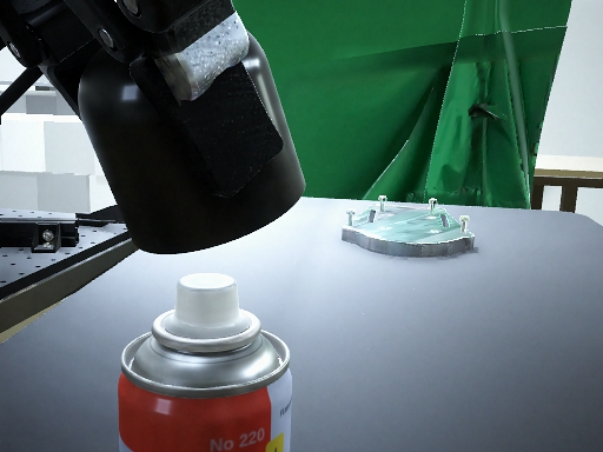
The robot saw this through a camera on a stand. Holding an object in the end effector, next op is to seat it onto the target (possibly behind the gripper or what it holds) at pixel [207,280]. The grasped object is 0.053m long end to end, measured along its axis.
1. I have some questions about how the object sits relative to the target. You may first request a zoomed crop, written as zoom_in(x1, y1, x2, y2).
zoom_in(80, 80, 380, 380)
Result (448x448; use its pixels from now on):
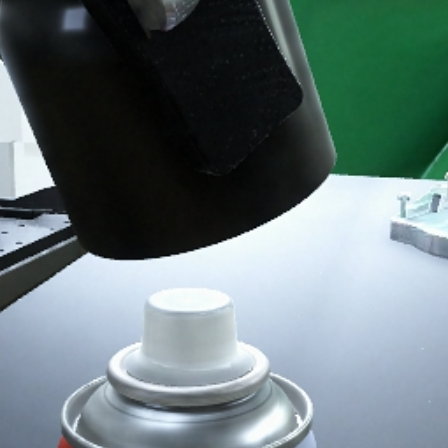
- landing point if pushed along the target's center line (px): (206, 298)
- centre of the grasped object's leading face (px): (207, 191)
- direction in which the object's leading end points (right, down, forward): [0.27, 0.87, 0.41]
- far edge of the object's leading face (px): (199, 149)
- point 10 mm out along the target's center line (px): (190, 249)
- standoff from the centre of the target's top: 21.7 mm
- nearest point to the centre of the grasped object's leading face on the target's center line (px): (190, 191)
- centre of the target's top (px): (189, 299)
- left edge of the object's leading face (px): (78, 230)

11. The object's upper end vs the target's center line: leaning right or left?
left

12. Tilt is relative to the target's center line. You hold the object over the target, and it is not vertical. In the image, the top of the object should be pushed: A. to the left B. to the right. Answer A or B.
B

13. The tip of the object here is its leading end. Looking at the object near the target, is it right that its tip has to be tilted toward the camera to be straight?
Yes

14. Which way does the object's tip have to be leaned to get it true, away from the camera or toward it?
Toward
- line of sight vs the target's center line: 73°
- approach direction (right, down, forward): [-0.03, 0.98, 0.21]
